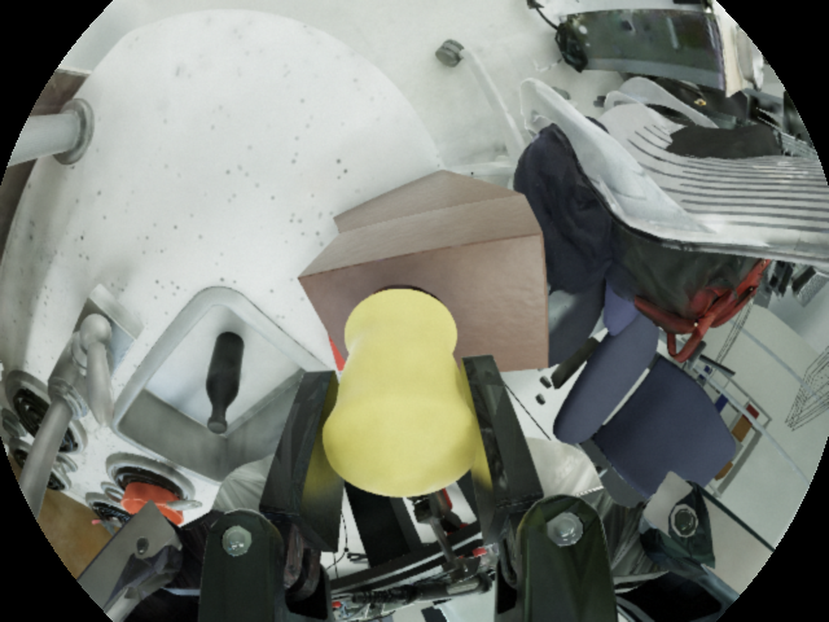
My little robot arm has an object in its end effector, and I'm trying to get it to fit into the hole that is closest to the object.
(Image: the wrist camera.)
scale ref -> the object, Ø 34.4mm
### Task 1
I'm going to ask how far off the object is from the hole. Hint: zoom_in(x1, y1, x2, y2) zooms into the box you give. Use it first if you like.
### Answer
zoom_in(160, 110, 610, 560)
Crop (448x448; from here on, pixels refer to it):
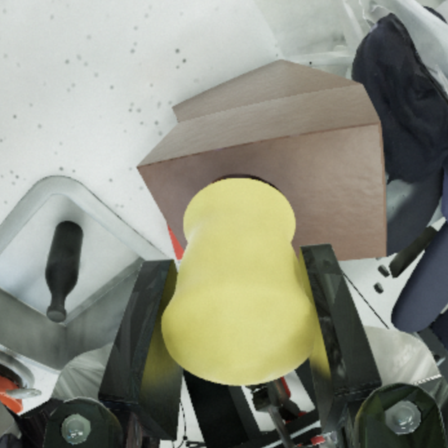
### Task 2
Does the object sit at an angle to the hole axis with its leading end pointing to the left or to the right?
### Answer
Left
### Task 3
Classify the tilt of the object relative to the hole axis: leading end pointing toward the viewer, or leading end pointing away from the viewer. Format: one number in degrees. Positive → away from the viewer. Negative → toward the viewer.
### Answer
12
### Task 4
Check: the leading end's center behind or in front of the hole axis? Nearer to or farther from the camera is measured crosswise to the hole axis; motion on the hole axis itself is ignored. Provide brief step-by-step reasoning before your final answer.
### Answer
Leading end at (239, 228), hole at (245, 212)
Gap along the axis ≈ 24.8 mm
Pushed straight in, it lands at (255, 182)
Its miss has a component of 31.5 px toward the viewer
Scale that way ≈ 1.99 px/mm
Offset = 31.5 / 1.99 = 15.8 mm
Final answer: In front
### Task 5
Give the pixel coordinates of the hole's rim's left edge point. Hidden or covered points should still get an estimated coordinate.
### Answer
(202, 197)
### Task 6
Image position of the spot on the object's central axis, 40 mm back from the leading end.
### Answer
(240, 338)
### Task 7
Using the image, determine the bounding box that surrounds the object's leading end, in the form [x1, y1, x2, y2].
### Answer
[183, 177, 294, 269]
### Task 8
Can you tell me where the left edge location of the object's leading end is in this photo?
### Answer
(184, 215)
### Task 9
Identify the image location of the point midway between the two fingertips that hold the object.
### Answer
(239, 280)
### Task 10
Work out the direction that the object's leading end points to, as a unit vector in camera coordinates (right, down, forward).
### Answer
[-0.04, -0.49, 0.87]
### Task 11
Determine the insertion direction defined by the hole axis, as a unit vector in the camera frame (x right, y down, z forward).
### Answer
[0.20, -0.60, 0.77]
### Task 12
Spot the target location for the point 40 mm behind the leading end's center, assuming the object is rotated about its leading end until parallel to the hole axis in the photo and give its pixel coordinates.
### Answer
(198, 346)
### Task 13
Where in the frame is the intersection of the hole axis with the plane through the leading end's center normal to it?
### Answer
(229, 258)
